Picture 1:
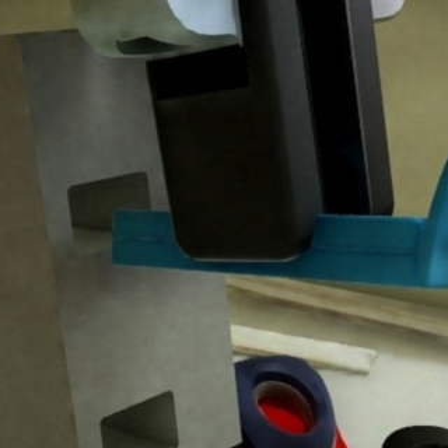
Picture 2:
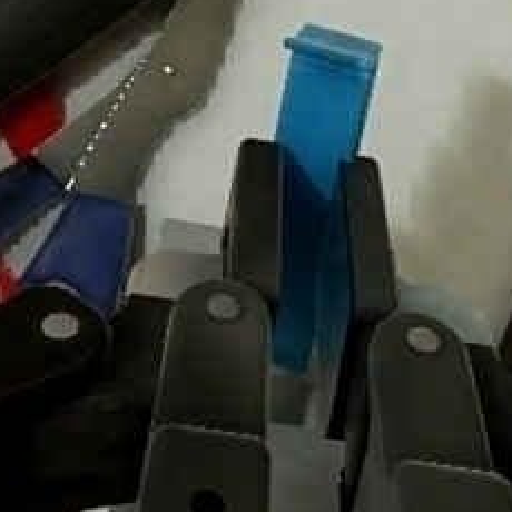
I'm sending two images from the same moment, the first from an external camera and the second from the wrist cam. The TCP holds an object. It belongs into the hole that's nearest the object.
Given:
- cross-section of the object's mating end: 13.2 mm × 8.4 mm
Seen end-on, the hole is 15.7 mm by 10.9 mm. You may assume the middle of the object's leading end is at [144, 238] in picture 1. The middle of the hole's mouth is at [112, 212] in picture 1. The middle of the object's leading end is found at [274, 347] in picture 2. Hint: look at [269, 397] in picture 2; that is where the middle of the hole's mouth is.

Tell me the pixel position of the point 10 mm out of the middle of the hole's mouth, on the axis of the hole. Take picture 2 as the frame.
[280, 344]

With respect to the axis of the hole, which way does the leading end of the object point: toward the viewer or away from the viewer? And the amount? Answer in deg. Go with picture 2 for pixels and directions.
away, 3 degrees

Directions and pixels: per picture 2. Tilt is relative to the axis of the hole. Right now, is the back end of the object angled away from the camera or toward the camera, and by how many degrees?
Toward the camera, 3 degrees

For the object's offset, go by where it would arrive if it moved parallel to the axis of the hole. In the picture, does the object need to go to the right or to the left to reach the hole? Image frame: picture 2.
It needs to go to the right.

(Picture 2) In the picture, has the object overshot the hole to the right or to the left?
It has overshot to the left.

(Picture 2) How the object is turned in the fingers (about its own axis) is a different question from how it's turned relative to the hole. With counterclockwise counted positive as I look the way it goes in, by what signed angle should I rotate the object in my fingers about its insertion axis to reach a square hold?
14°

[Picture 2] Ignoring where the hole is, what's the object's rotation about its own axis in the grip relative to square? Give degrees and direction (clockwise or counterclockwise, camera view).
14° clockwise

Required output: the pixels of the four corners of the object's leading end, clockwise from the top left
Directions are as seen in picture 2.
[244, 319], [316, 344], [306, 377], [230, 351]

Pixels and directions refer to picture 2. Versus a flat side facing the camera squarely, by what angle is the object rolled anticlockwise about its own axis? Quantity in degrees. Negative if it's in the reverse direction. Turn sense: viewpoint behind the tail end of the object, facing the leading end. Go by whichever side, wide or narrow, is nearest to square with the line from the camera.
-6

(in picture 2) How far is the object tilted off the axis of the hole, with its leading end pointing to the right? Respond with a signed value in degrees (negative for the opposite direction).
0

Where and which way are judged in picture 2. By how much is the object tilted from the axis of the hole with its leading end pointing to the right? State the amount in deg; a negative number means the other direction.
0

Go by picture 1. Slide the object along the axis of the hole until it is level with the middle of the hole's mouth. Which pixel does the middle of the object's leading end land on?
[117, 235]

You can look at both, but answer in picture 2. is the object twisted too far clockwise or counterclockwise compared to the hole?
clockwise

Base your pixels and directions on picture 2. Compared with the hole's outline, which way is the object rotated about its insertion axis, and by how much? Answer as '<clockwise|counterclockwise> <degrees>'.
clockwise 14

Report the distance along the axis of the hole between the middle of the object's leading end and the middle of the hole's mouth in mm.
6.4 mm

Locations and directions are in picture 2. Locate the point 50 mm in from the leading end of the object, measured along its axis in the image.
[330, 81]

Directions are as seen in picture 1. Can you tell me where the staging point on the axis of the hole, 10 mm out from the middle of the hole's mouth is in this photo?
[154, 217]

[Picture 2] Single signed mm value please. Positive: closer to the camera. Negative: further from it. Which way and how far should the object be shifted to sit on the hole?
3.5

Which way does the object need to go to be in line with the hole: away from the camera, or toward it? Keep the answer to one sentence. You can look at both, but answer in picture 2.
It needs to go toward the camera.

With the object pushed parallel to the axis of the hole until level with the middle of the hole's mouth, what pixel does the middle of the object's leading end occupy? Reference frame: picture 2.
[266, 381]

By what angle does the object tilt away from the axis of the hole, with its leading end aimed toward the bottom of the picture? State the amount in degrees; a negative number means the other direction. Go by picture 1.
+3
